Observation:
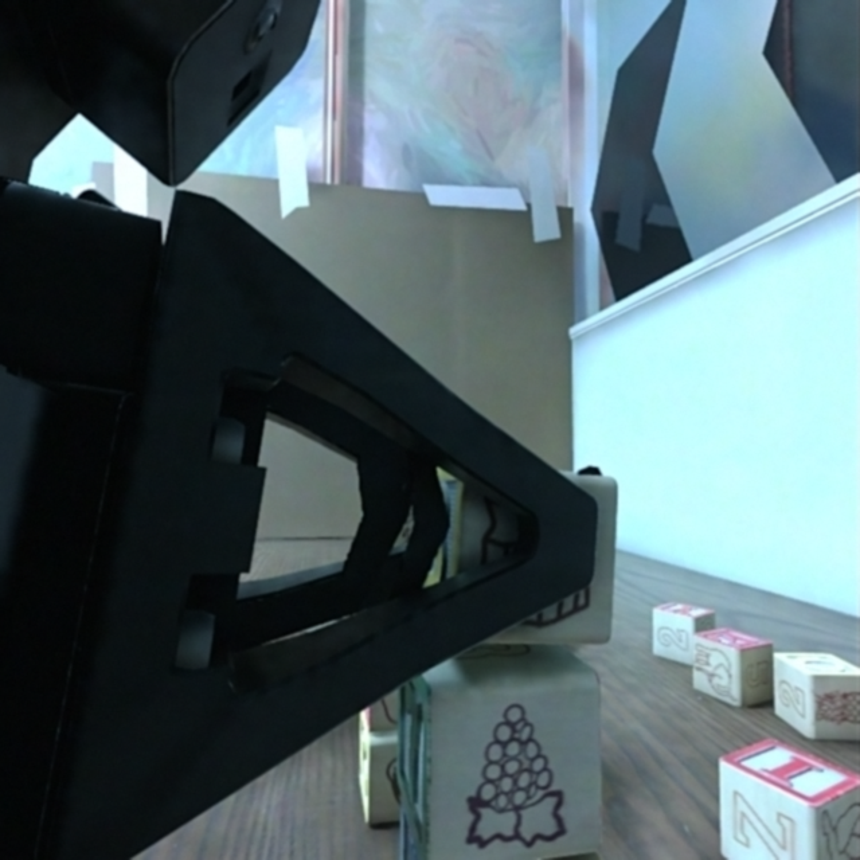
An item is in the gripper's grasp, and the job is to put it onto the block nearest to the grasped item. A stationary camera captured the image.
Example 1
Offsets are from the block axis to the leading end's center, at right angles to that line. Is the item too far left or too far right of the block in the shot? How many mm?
Right, 2.0 mm
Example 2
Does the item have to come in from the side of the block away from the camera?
Yes
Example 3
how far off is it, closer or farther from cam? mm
farther, 1.4 mm
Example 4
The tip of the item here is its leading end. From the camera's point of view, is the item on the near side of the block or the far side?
The far side.
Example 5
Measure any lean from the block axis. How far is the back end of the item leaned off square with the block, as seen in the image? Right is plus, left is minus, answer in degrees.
4°
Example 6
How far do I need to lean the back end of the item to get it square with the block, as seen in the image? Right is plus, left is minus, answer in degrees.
-4°
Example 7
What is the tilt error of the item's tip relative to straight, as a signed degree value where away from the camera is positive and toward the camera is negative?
-3°
